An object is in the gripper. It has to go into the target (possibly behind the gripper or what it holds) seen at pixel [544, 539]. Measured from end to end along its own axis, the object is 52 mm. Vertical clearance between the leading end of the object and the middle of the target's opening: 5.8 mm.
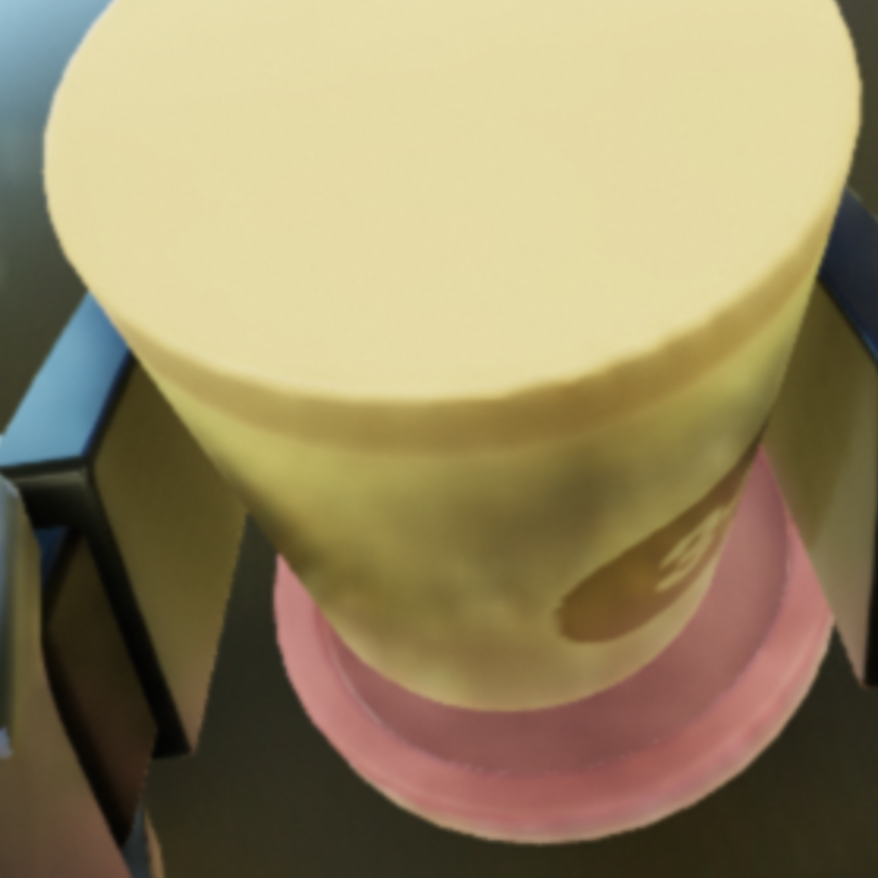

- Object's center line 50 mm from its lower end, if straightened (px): (323,66)
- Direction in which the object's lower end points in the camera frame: [0.17, 0.52, 0.84]
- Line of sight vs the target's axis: 33°
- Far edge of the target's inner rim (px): (475,366)

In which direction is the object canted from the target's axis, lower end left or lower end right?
Left

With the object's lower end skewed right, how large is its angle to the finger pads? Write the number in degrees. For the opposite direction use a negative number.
0

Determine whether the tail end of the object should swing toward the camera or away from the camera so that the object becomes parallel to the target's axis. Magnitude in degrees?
Away, 6°

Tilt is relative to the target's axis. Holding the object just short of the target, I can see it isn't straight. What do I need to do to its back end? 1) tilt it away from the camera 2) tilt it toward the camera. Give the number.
1
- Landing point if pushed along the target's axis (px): (524,547)
